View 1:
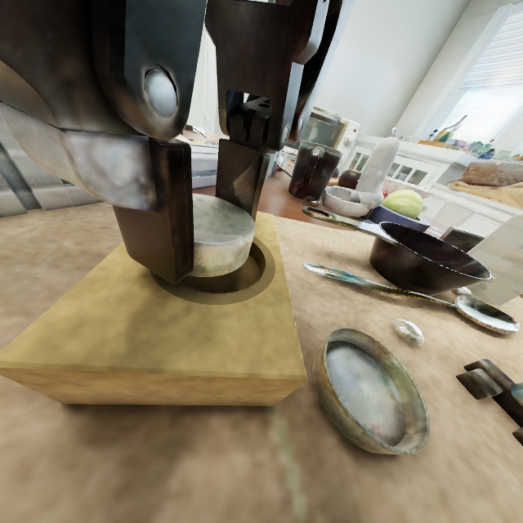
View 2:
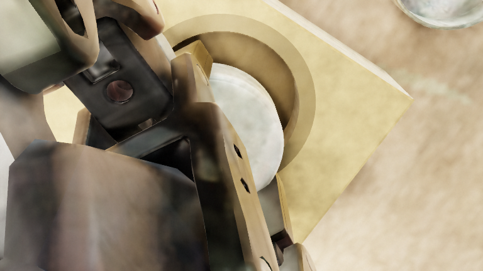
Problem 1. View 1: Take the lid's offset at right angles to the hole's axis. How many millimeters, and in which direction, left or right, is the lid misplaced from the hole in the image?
6.5 mm, left

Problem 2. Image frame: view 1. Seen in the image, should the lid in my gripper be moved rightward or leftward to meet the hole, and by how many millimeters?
Rightward, 6.5 mm

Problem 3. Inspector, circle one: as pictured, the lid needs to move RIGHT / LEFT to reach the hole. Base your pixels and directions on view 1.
Right

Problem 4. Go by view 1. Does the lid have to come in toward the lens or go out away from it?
in

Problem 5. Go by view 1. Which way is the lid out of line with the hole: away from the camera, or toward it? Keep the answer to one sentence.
It is out of line away from the camera.

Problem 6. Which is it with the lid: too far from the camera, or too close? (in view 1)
Too far from the camera, 1.3 mm.
